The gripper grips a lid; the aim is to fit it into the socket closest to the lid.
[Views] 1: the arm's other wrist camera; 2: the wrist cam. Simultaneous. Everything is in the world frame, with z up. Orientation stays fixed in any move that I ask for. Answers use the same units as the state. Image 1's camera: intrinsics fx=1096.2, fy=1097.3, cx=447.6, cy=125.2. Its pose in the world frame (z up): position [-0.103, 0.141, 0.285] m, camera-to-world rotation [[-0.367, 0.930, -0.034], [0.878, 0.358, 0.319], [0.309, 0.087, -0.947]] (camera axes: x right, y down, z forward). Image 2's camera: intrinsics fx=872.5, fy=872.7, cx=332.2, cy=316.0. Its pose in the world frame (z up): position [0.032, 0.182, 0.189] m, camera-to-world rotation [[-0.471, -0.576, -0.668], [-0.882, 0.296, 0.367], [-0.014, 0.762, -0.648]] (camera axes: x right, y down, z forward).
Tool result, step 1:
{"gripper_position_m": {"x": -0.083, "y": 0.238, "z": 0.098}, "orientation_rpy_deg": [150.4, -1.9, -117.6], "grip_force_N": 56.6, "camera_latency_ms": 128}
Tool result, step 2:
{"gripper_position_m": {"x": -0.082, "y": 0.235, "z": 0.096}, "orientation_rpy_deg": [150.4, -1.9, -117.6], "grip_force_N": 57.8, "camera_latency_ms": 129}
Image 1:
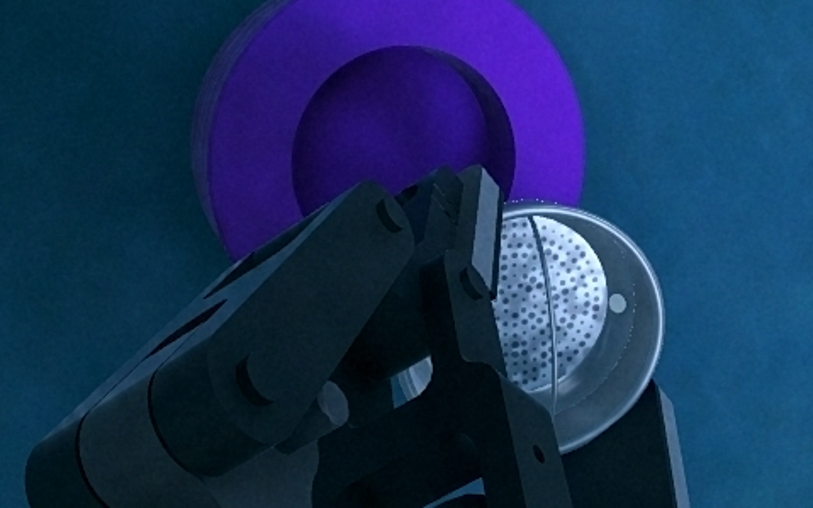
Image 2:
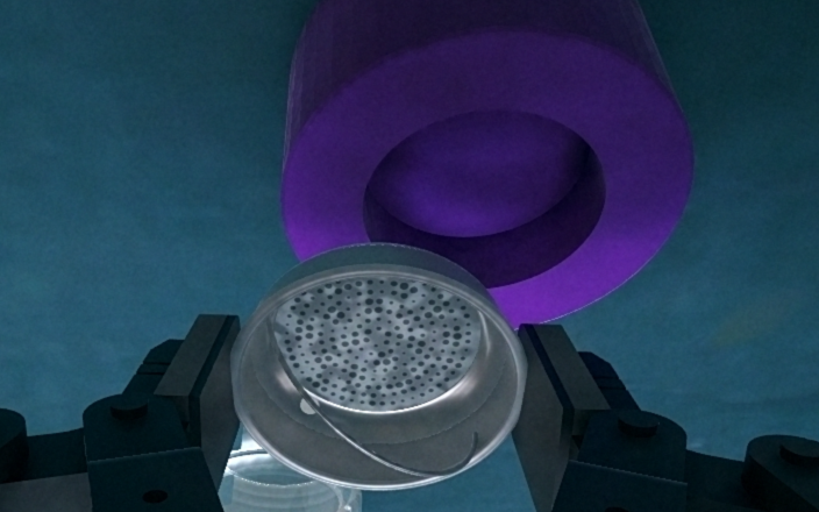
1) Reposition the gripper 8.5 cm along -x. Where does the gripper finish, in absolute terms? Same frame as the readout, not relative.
{"x": -0.167, "y": 0.235, "z": 0.096}
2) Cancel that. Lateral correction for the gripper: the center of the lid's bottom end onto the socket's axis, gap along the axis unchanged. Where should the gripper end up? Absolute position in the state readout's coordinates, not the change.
{"x": -0.100, "y": 0.217, "z": 0.096}
